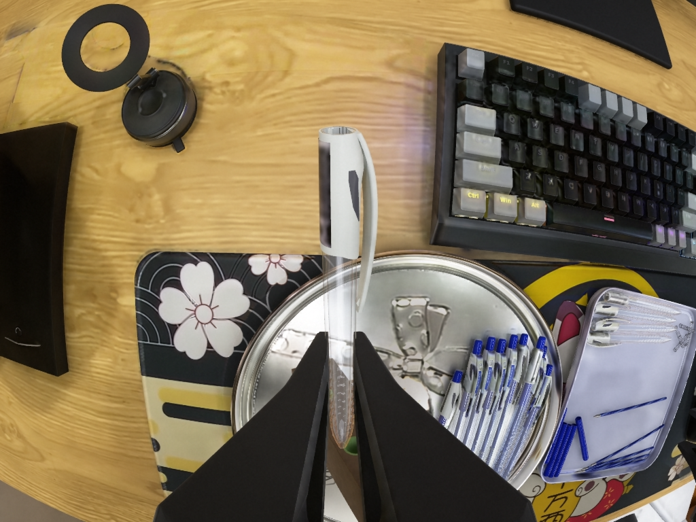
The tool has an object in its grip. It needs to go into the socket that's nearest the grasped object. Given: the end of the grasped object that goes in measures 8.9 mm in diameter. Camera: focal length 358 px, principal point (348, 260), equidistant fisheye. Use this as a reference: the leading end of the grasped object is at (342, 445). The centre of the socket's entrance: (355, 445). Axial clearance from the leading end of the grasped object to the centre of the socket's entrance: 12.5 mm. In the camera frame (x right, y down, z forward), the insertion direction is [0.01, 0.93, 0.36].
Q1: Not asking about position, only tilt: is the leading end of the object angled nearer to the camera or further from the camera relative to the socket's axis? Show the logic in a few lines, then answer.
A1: Leading end at (342, 445)
50 mm back along its center line: (341, 378)
If it were straight, that would be at (339, 354)
The difference has a component of 20.5 px nearer to the camera
At about 1.79 px/mm, that's 20.5 / 1.79 = 11.5 mm
Its back end leans asin(11.5 / 50) = 13° that way, so its leading end points further from the camera
Answer: further
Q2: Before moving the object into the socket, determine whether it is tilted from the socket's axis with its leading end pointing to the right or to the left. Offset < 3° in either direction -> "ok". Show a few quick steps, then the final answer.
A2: Leading end at (342, 445)
50 mm back along its center line: (341, 378)
If it were straight, that would be at (339, 354)
The difference has a component of 2.2 px to the right
At about 2.95 px/mm, that's 2.2 / 2.95 = 0.7 mm
Its back end leans asin(0.7 / 50) = 1° that way, so its leading end points to the left
Answer: ok
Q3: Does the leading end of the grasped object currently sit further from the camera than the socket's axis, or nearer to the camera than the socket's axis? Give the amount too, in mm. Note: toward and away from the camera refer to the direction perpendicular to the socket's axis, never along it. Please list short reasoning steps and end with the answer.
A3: Leading end at (342, 445), socket at (355, 445)
Gap along the axis ≈ 12.5 mm
Pushed straight in, it lands at (343, 461)
Its miss has a component of 16.0 px nearer to the camera
Scale that way ≈ 1.61 px/mm
Offset = 16.0 / 1.61 = 9.9 mm
Answer: 9.9 mm nearer
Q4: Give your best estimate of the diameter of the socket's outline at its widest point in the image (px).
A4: 21
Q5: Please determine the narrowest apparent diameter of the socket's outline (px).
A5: 16
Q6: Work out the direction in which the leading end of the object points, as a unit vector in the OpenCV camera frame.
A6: [-0.01, 0.83, 0.56]
